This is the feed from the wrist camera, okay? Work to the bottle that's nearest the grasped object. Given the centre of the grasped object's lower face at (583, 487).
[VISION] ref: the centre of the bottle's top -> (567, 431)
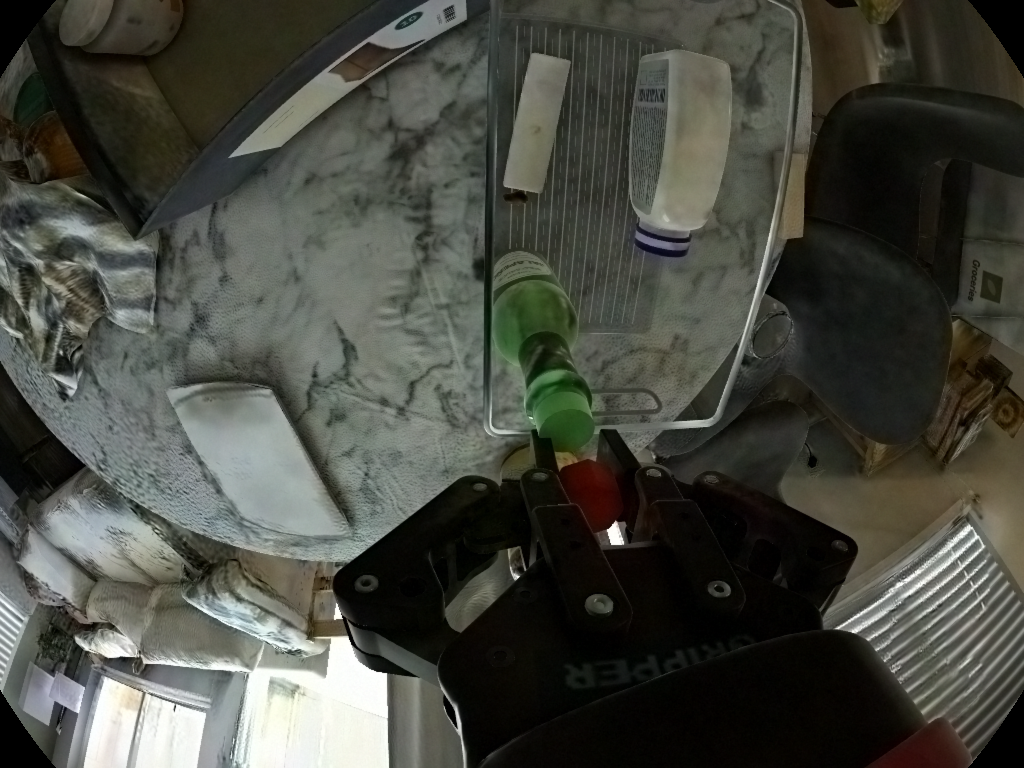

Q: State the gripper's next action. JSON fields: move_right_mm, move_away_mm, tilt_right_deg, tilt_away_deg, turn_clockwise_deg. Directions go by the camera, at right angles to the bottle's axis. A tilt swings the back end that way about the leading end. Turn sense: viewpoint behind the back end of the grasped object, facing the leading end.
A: {"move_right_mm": -0.1, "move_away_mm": -9.2, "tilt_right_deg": 1, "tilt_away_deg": 12, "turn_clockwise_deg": 0}
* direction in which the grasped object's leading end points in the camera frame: [-0.02, -0.39, 0.92]
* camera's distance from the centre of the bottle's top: 15.7 cm
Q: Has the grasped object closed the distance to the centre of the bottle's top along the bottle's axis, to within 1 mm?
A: no
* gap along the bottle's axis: 21.0 mm
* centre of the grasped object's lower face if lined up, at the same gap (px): (579, 471)
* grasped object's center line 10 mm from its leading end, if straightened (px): (590, 509)
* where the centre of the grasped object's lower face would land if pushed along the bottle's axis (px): (572, 448)
